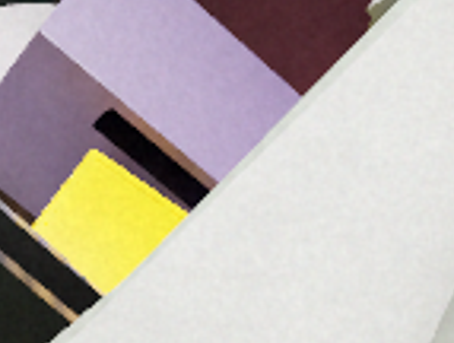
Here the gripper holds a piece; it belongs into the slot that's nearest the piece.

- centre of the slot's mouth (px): (172, 176)
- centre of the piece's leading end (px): (159, 197)
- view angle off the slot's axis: 50°
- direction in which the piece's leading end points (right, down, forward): [0.50, -0.71, 0.50]
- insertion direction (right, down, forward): [0.45, -0.74, 0.51]
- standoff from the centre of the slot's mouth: 7.2 mm
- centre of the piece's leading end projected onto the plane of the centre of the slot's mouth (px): (171, 176)
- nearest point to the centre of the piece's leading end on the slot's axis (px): (160, 197)
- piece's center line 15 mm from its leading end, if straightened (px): (132, 244)
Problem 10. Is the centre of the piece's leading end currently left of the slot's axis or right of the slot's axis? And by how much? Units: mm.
0.1 mm left
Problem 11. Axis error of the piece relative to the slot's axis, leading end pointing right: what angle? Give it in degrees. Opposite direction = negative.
3
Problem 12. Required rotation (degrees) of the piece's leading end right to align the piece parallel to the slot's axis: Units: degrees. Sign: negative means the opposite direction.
-3
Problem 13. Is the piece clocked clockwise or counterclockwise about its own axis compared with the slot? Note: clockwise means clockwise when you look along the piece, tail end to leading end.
counterclockwise
